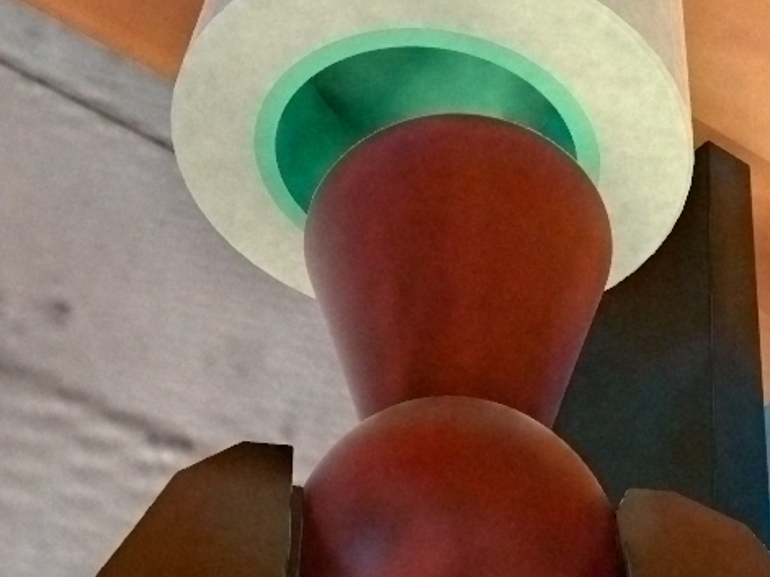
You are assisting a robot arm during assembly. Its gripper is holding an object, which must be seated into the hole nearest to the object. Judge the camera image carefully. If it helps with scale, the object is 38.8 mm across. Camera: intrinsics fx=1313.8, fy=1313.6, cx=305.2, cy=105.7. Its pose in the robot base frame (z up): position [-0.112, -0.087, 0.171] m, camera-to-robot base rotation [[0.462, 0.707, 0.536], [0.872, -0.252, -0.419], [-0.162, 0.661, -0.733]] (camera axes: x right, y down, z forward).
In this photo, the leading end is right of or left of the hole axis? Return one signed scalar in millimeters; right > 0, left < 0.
5.5
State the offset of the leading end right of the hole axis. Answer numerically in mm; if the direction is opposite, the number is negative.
5.5
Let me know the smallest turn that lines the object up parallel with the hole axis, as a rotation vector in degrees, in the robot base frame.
[10, 12, 0]
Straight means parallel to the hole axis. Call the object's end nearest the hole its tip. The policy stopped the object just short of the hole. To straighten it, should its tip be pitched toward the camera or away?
Its tip should be pitched toward the camera.
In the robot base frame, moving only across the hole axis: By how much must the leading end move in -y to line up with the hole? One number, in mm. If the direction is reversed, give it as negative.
5.1
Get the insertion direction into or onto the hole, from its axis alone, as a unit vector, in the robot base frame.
[0.00, 0.00, -1.00]
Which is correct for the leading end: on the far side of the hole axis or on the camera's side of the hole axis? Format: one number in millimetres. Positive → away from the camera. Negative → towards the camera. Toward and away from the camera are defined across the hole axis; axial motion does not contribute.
-0.5
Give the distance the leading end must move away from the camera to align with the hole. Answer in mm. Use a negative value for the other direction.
0.5
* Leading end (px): (456, 245)
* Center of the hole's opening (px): (423, 164)
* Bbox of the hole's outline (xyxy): [274, 47, 576, 265]
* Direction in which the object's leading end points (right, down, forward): [0.11, -0.44, 0.89]
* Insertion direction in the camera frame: [0.16, -0.66, 0.73]
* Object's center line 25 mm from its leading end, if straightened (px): (438, 408)
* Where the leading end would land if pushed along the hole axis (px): (464, 166)
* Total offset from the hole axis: 5.5 mm
